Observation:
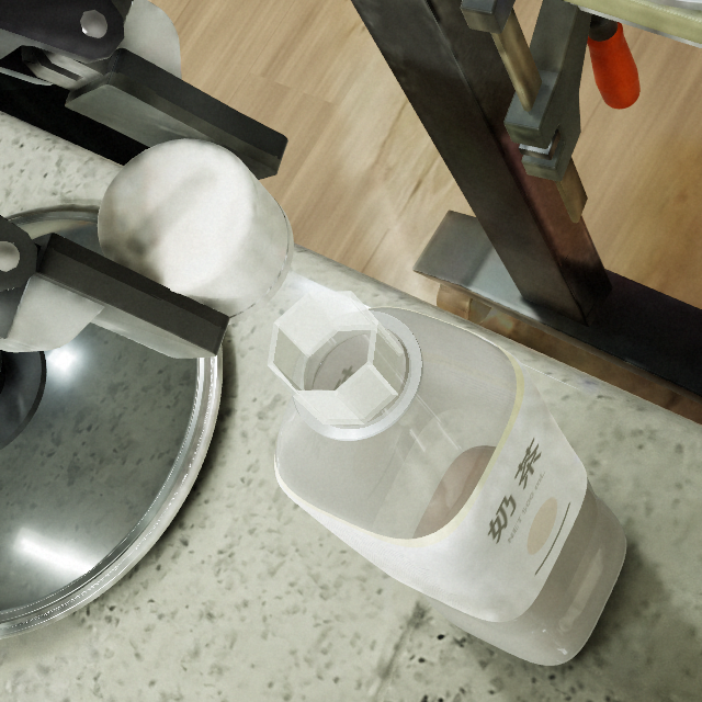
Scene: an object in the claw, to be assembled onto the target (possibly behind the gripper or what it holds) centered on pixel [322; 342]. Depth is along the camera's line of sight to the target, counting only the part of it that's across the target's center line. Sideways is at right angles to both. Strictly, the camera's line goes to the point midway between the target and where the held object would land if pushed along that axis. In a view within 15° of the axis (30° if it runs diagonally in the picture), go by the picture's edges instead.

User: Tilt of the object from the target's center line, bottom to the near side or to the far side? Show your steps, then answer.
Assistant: If it were straight, the object would be seen about 37° from end-on
It's seen about 28° from end-on
Its tail end leans 37 - 28 = 9° to the near side, so its bottom points to the far side
Answer: Far side
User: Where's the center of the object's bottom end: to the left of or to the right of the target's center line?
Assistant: Left
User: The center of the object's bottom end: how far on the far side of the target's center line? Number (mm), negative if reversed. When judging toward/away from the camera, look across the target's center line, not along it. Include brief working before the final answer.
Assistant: Bottom at [217, 254], target at [322, 342]
Gap along the axis ≈ 36.4 mm
Pushed straight on, it lands at [286, 327]
Its miss has a component of 35.1 px to the far side
Scale that way ≈ 3.88 px/mm
Offset = 35.1 / 3.88 = 9.0 mm
Answer: 9.0
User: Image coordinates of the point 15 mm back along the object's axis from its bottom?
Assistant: [191, 226]
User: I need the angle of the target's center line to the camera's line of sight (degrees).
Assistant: 31
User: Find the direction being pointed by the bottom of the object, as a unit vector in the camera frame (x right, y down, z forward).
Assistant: [0.23, 0.28, 0.93]
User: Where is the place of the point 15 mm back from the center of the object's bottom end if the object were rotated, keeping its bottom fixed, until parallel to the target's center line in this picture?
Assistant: [183, 219]
